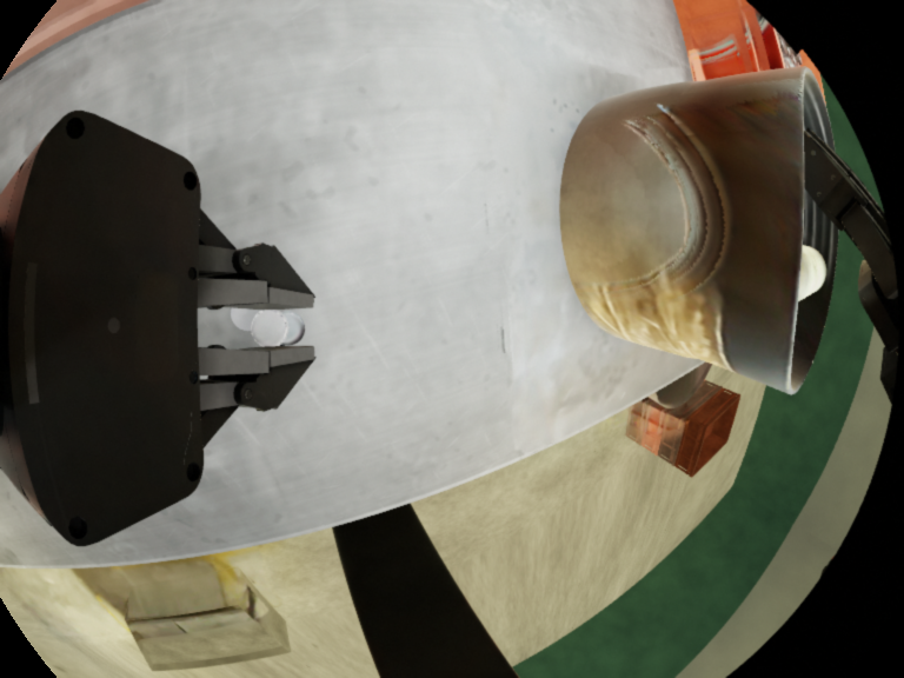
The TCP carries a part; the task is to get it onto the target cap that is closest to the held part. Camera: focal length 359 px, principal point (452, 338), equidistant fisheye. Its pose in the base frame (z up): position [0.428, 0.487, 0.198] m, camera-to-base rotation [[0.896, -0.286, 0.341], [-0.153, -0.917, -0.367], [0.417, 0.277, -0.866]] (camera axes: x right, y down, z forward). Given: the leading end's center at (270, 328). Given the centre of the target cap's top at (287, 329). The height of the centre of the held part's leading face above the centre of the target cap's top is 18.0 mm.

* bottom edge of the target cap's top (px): (290, 346)
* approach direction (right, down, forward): [-0.42, -0.28, 0.87]
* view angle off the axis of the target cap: 15 degrees
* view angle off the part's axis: 13 degrees
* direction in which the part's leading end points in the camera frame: [-0.28, -0.07, 0.96]
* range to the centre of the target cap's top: 20.1 cm
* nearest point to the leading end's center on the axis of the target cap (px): (287, 338)
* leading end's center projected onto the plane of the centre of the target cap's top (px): (272, 319)
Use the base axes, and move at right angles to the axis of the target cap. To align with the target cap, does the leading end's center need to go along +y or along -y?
-y
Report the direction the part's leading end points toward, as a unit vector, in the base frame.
[0.09, -0.25, -0.96]
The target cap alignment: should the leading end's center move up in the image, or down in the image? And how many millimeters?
down, 6 mm
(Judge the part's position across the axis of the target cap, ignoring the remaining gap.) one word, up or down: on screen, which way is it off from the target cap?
up
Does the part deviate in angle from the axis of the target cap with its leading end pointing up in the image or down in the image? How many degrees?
Can't tell exactly from this view: somewhere between 7 degrees up and 24 degrees down. I'd look again from closer, or from another side.
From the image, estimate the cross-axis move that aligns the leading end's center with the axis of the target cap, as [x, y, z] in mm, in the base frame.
[6.8, -7.5, 0.0]
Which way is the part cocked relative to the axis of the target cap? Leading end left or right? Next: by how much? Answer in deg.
Unclear from this view: somewhere between 17 degrees left and 14 degrees right. I'd look again from closer, or from another side.
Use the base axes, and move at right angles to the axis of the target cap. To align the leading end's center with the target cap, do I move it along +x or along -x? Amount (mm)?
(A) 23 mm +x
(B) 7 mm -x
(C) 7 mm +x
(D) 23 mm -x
C
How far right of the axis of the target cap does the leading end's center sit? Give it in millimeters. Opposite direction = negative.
-8
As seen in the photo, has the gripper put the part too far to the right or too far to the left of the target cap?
It has put it too far to the left.
